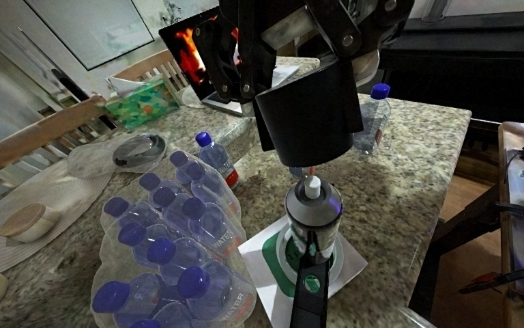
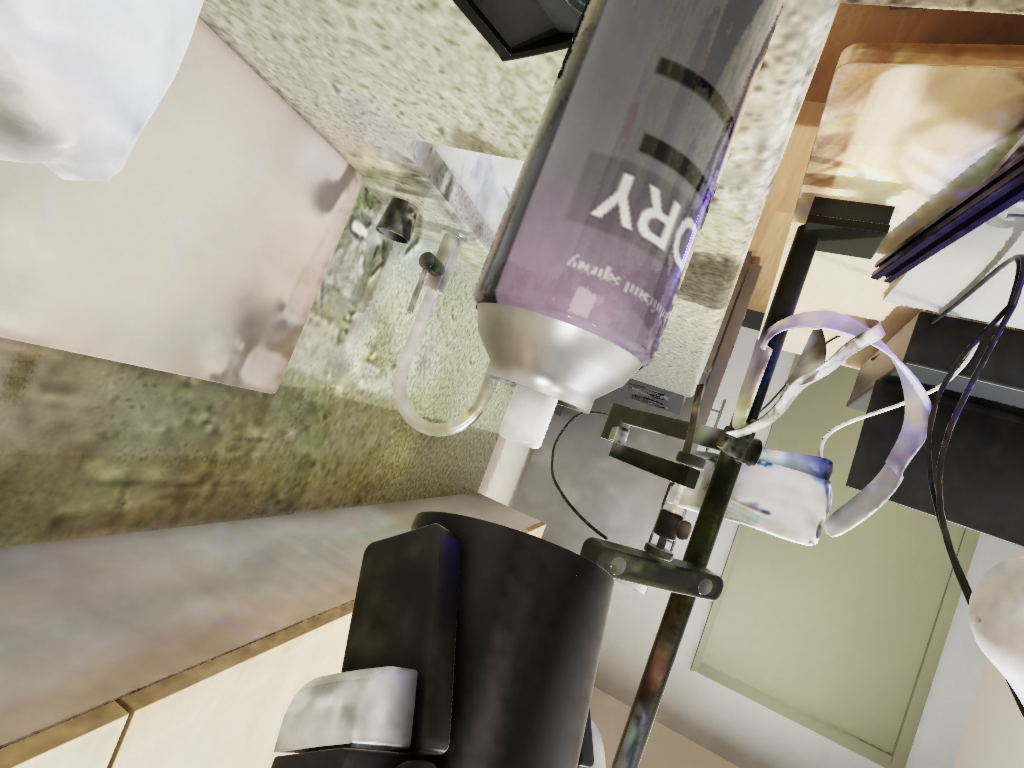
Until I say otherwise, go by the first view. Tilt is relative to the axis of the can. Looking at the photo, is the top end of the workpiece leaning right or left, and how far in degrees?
Left, 15°
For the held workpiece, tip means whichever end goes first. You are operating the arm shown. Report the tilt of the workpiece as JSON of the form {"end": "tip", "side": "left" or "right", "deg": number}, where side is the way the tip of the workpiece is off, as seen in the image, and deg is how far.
{"end": "tip", "side": "right", "deg": 15}
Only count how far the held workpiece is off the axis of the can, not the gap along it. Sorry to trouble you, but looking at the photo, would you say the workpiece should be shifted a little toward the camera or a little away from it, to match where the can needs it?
toward
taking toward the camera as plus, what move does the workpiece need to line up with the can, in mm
+10.6 mm
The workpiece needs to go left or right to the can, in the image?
Left
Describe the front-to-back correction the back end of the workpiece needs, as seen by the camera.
Leaning toward the camera
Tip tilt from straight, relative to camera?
20° toward the camera.
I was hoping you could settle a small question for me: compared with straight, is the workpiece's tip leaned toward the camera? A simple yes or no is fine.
Yes
